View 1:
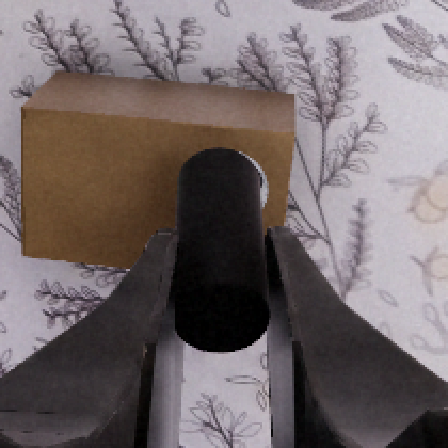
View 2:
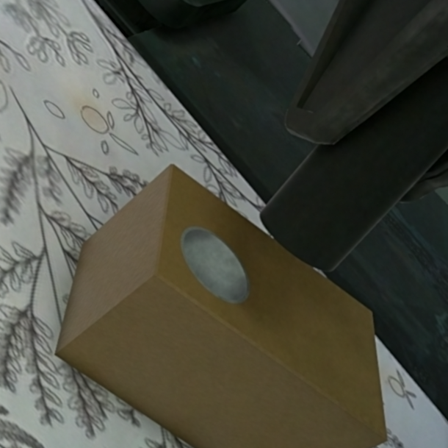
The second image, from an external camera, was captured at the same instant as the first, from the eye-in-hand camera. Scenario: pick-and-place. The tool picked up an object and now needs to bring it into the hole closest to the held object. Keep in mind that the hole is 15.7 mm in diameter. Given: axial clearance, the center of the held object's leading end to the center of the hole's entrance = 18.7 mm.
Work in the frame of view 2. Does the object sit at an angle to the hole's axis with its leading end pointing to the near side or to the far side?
Near side
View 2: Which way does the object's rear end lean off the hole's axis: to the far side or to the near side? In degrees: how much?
Far side, 9 deg
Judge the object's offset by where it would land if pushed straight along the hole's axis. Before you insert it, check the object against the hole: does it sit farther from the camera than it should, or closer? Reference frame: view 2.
Closer
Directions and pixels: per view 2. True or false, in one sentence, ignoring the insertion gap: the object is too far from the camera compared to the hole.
False, it is not too far from the camera.
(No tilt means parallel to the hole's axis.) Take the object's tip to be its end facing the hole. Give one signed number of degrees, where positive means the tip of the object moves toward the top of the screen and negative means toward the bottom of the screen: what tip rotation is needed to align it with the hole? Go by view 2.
11
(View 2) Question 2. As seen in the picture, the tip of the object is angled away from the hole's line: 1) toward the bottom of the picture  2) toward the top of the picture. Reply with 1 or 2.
1
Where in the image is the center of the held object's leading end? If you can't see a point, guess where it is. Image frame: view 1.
(218, 181)
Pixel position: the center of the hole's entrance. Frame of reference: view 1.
(226, 189)
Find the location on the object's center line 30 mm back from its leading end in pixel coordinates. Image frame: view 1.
(220, 292)
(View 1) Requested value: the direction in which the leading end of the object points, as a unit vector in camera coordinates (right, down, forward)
[-0.04, -0.61, 0.79]
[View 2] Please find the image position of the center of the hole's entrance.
(215, 264)
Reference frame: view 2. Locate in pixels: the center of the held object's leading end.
(295, 241)
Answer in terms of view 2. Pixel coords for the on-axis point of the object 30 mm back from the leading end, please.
(426, 95)
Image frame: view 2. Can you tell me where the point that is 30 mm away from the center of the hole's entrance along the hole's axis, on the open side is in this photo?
(342, 167)
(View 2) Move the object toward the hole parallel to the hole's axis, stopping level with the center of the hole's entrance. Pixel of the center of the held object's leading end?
(217, 298)
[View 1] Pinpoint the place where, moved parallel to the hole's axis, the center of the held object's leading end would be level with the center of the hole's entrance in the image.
(225, 147)
